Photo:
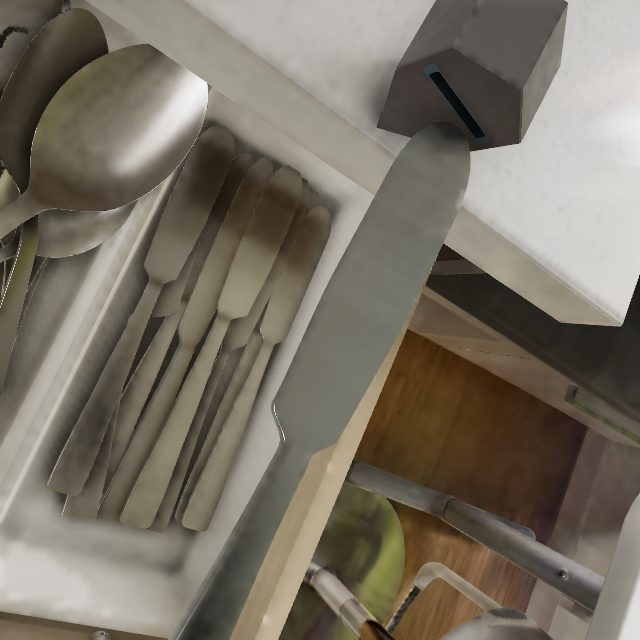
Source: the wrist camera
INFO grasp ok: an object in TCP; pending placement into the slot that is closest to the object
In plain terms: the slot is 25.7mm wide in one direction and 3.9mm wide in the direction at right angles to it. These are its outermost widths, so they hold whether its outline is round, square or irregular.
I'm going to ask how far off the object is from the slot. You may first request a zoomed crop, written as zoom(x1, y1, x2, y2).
zoom(220, 10, 570, 360)
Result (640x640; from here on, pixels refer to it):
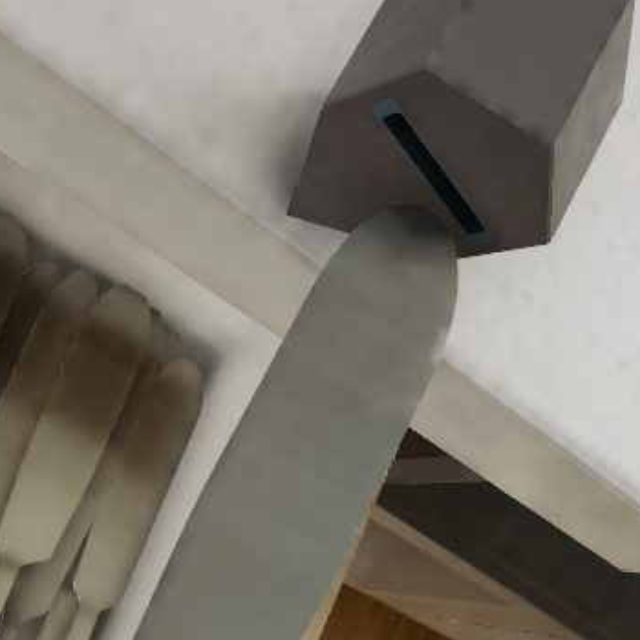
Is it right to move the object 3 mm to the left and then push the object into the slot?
Not yet. Swing the object's back end 3° further from the camera, pivoting on its leading end. Twist it 17° clockwise, as seen from its back end. Then make that move, and slide it straight in.
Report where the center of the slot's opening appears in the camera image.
(435, 176)
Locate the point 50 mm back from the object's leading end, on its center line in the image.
(294, 483)
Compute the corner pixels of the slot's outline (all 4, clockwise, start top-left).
(380, 117), (399, 111), (487, 231), (468, 235)
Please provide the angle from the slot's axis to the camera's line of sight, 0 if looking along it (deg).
53°
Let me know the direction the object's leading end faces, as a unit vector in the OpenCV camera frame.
[0.46, -0.85, 0.25]
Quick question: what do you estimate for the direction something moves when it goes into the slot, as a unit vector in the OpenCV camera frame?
[0.48, -0.86, 0.19]
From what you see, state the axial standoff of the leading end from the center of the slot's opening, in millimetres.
6 mm
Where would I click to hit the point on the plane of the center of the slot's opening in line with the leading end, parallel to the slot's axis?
(451, 183)
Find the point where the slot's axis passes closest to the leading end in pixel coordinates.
(419, 207)
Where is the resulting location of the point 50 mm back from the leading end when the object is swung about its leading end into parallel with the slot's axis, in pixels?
(286, 486)
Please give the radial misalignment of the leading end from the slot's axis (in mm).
3 mm
